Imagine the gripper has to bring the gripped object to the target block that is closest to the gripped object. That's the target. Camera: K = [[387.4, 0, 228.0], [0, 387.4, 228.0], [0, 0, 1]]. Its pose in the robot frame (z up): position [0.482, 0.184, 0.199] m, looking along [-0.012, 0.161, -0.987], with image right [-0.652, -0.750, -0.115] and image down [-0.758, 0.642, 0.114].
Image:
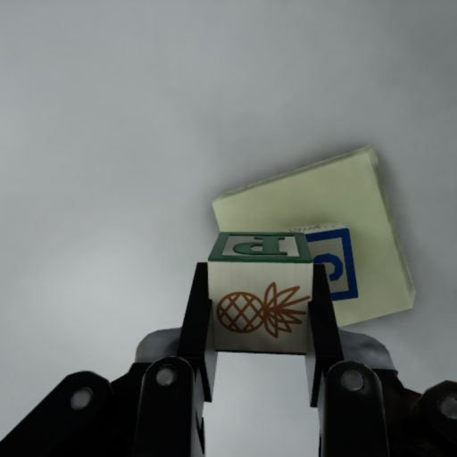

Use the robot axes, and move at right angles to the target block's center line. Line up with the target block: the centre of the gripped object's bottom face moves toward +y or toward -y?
-y
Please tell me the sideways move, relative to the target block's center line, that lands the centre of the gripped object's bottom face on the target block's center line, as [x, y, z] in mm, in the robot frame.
[-17.1, -14.9, 0.0]
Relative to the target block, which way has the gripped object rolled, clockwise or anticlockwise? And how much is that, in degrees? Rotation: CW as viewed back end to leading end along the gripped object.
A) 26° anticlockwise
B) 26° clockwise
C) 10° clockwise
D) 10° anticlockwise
C
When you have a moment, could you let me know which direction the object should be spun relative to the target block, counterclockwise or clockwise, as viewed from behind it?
Counterclockwise
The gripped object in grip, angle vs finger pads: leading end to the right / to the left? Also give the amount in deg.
0°
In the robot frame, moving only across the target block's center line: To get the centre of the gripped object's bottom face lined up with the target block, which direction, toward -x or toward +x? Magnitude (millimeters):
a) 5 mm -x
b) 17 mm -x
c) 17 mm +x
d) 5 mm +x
b
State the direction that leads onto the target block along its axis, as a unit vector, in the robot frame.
[0.00, 0.00, -1.00]
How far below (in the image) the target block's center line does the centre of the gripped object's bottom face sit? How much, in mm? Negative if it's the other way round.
-3
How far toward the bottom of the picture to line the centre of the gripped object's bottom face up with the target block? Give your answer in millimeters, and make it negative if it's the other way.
3
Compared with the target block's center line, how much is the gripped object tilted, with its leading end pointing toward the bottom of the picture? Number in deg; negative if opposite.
-8
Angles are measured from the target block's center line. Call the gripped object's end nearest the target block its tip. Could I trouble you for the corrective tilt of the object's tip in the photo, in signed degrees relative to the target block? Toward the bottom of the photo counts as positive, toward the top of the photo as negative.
+8°
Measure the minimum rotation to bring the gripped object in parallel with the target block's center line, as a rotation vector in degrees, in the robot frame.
[5, 7, 0]
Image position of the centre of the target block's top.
x=317, y=268
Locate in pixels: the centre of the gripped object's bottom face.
x=261, y=271
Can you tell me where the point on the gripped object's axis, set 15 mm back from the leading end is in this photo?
x=260, y=288
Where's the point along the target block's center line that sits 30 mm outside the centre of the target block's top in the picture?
x=327, y=287
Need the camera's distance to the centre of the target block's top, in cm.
16.5 cm
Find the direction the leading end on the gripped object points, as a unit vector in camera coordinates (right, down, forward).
[0.10, -0.25, 0.96]
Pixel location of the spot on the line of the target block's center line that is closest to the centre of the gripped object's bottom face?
x=324, y=281
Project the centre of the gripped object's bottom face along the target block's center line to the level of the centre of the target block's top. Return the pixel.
x=263, y=259
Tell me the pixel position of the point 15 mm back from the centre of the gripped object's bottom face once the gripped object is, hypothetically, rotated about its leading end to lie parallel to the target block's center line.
x=260, y=281
